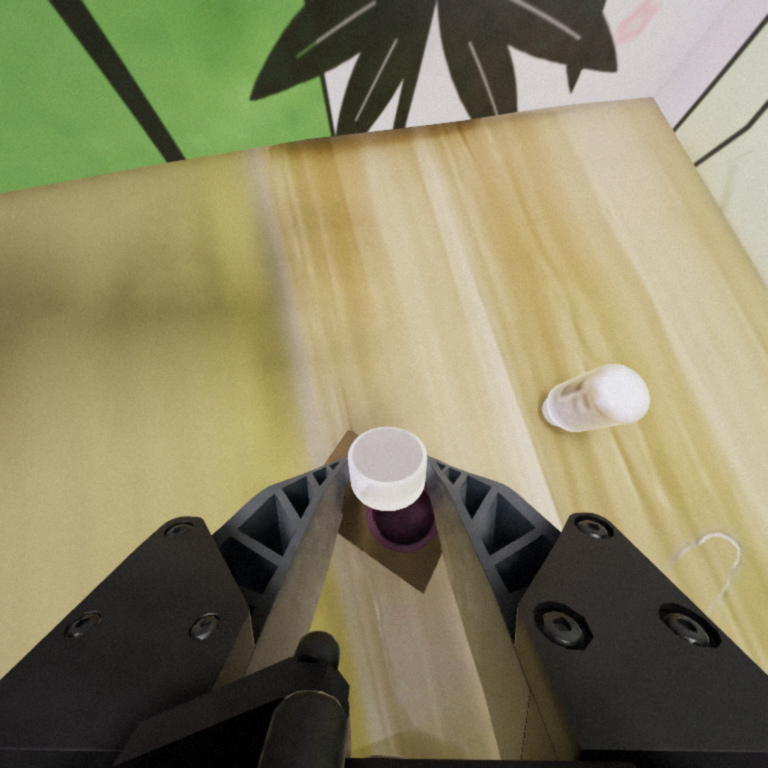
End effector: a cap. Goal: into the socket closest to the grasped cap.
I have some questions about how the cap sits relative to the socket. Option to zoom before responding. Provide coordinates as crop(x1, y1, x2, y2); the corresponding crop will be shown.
crop(320, 420, 490, 590)
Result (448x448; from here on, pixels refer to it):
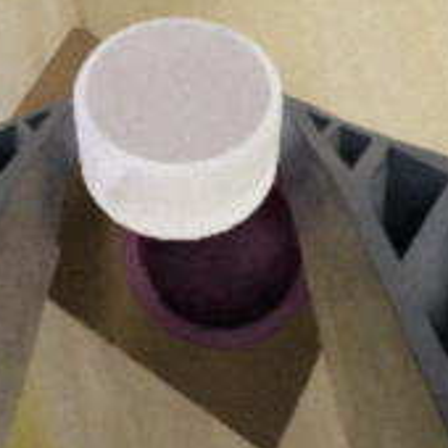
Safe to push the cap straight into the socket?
No. Swing the cap's back end 5° to the left and 22° toward the bottom of the picture, pivoting on its leading end. Shift the cap 2.9 mm to the right and 3.5 mm toward the bottom of the picture. Then slide it straight in.
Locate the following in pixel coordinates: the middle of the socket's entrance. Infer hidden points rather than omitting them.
(219, 236)
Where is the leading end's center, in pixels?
(179, 155)
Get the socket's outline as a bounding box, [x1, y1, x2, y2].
[137, 153, 302, 329]
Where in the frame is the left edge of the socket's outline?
(136, 238)
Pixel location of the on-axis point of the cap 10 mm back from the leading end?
(178, 107)
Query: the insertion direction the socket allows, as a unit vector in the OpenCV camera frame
[0.12, 0.54, 0.83]
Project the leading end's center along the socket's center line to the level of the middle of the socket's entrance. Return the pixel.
(202, 216)
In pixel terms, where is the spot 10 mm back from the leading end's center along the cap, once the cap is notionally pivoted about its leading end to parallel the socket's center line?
(170, 133)
